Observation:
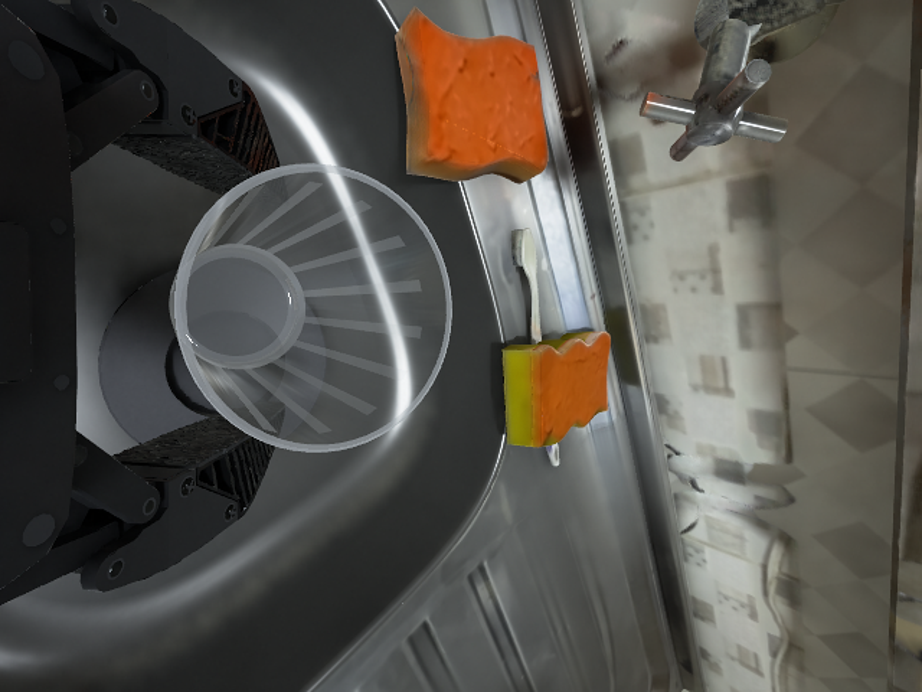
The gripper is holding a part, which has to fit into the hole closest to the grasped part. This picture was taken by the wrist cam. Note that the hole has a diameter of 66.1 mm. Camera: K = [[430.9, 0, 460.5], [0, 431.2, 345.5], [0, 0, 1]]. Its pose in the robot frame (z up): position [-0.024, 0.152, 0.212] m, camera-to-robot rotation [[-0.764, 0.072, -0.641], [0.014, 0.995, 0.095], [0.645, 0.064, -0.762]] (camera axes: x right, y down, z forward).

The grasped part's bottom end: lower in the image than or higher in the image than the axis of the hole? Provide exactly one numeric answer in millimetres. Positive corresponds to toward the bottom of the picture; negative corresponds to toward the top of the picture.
-34.9
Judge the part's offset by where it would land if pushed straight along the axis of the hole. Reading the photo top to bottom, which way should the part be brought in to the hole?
Toward the bottom
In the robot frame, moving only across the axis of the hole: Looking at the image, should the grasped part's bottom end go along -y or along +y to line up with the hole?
+y
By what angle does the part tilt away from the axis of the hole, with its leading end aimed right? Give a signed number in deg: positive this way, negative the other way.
0
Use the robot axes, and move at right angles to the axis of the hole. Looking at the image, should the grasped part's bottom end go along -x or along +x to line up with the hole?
-x
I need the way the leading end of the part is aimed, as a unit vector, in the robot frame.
[0.01, -0.02, -1.00]
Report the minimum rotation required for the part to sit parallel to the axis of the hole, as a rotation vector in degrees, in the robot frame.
[1, 0, 0]
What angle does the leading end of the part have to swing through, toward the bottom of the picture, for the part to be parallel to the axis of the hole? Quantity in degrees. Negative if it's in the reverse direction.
1
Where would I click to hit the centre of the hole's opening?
(229, 364)
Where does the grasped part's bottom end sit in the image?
(238, 307)
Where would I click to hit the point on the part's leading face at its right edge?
(294, 307)
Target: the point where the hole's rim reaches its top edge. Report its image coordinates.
(227, 310)
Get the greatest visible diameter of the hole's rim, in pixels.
121 px
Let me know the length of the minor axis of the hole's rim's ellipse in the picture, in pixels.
107 px
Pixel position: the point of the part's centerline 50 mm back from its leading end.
(266, 308)
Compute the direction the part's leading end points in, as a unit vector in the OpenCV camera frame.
[-0.65, -0.08, 0.76]
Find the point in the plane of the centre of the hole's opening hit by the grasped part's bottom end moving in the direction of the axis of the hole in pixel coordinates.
(223, 307)
